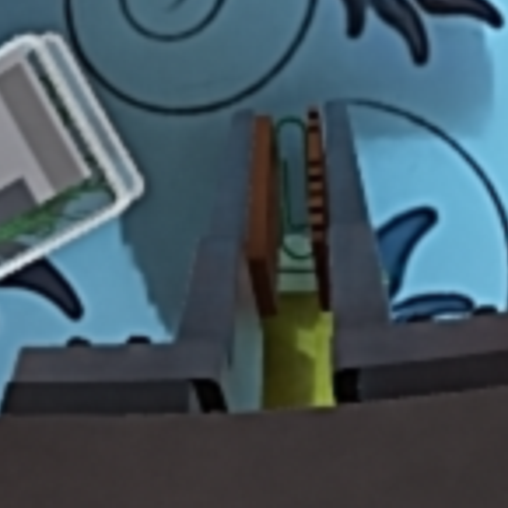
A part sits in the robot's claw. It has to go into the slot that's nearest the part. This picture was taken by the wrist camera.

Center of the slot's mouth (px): x=292, y=270
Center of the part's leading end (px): x=301, y=260
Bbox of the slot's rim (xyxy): [268, 268, 316, 272]
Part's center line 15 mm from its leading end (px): x=297, y=188
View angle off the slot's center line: 74°
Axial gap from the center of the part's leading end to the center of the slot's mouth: 1.4 mm
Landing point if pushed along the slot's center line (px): x=301, y=267
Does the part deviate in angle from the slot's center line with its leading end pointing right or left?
Right
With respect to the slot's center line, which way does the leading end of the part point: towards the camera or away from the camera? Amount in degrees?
8° away
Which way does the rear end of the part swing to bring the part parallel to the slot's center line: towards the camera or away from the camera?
Away
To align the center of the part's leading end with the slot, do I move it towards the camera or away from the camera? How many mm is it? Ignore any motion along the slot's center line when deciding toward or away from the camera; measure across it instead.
Can't tell exactly from this view: somewhere between 6.0 mm towards and 5.0 mm away. A closer look or another angle would help.
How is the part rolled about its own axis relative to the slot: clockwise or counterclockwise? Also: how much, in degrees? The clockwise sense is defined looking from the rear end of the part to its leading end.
Unclear from this view: probably between 26° clockwise and 14° counterclockwise. A closer look or another angle would help.
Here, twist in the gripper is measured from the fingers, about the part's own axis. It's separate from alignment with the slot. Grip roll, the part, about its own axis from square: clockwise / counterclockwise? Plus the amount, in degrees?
Hard to tell from this view: somewhere between 14° clockwise and 26° counterclockwise. A closer look or another angle would help.
